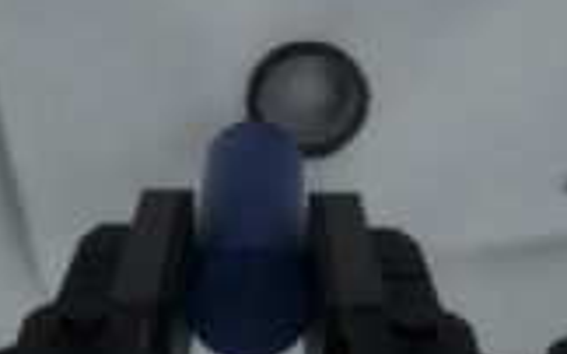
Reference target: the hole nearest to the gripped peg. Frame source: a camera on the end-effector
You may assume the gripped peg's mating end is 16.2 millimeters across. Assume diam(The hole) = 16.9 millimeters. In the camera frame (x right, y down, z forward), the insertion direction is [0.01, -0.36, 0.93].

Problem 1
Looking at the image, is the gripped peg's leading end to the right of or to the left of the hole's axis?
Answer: left

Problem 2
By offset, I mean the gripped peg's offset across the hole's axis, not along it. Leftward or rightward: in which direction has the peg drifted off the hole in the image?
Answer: Leftward

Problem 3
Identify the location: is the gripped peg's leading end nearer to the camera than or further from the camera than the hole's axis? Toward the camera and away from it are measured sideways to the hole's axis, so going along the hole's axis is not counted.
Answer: further

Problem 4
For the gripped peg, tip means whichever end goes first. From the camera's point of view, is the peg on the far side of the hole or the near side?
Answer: The far side

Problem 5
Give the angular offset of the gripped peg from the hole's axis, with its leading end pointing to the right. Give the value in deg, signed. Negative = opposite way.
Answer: 0.7

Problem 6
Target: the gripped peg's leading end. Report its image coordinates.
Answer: (253, 165)

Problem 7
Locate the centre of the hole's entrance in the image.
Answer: (308, 101)

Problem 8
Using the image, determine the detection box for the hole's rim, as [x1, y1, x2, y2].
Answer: [259, 55, 355, 146]

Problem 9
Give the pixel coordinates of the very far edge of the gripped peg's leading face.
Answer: (256, 211)

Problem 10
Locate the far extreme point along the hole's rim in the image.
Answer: (310, 146)

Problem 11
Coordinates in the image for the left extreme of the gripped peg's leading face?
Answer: (204, 168)

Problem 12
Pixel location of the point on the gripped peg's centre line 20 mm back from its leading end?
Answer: (251, 212)

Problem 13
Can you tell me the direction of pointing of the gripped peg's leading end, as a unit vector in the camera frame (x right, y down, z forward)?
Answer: [0.03, -0.34, 0.94]

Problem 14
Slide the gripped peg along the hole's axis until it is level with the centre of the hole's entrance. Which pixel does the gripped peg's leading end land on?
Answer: (254, 125)

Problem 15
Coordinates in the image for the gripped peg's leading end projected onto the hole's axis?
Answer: (312, 139)
